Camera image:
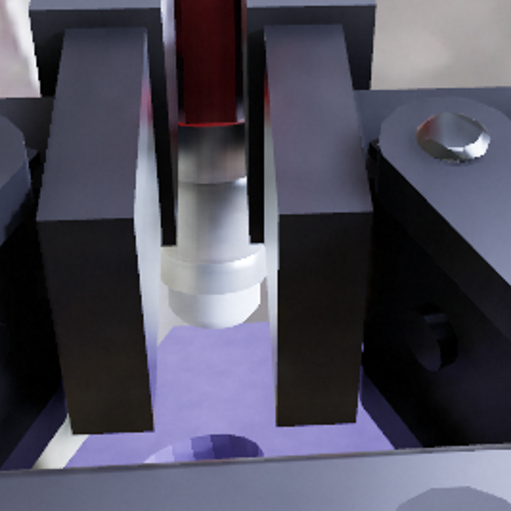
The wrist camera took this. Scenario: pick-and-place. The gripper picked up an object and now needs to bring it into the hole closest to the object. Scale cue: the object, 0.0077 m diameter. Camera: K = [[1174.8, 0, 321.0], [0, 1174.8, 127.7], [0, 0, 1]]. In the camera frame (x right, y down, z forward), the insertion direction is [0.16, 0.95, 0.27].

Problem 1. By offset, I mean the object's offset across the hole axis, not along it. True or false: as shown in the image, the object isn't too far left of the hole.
True
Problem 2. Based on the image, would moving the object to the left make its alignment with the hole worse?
No
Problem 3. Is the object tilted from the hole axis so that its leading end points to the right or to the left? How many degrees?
Left, 9°
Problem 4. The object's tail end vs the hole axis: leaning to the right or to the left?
Right
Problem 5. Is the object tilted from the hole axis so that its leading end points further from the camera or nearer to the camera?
Further
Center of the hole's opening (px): [197, 470]
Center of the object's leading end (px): [214, 313]
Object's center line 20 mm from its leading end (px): [207, 49]
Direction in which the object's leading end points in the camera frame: [0.00, 0.96, 0.28]
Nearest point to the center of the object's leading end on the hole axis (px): [166, 323]
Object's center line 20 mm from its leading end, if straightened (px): [161, 52]
